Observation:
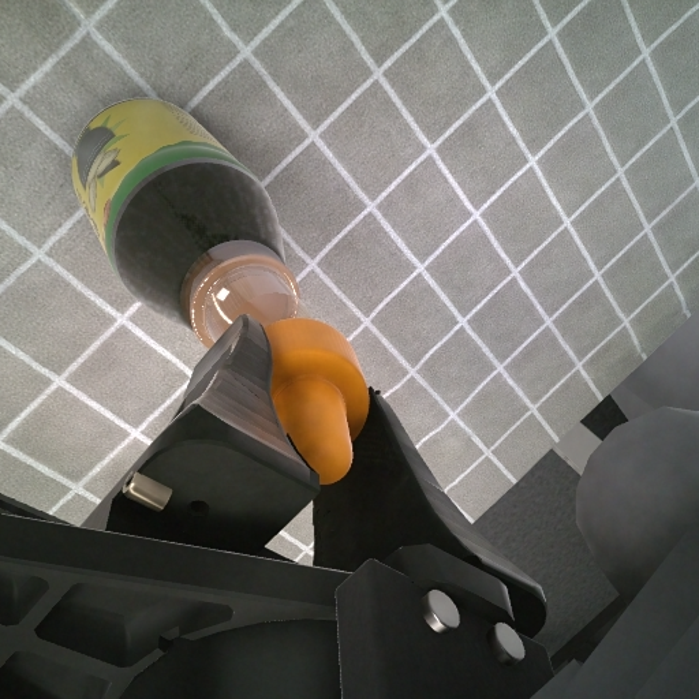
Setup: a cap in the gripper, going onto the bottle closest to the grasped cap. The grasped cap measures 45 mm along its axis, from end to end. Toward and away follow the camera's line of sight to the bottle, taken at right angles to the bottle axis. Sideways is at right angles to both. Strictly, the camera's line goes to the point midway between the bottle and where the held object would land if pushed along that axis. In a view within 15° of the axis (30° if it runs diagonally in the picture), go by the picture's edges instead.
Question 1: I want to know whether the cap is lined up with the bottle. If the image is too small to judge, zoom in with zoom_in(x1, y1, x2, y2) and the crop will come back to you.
zoom_in(160, 190, 540, 570)
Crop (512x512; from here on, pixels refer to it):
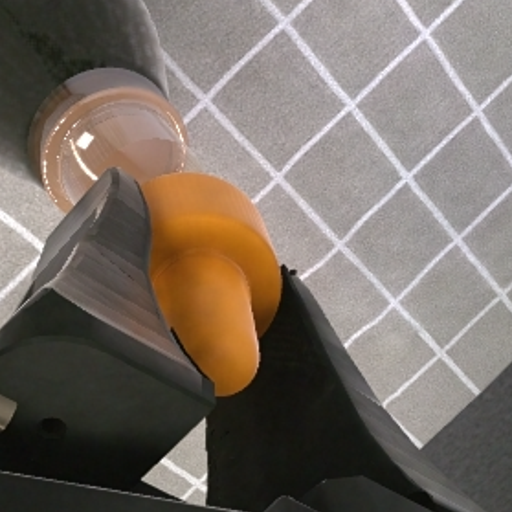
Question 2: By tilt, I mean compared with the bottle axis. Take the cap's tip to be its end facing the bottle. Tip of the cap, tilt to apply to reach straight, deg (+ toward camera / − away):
13°
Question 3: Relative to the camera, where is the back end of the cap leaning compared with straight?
Toward the camera
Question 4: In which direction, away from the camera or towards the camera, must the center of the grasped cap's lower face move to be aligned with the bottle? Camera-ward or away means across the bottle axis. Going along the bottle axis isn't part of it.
Towards
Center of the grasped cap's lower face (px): (182, 250)
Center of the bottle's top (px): (121, 164)
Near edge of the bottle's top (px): (88, 119)
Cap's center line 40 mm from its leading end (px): (221, 359)
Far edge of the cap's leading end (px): (224, 312)
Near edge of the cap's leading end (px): (136, 184)
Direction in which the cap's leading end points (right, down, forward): [-0.21, -0.38, 0.90]
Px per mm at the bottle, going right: 4.9
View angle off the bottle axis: 33 degrees
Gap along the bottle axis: 31.4 mm
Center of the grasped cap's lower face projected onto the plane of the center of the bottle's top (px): (126, 174)
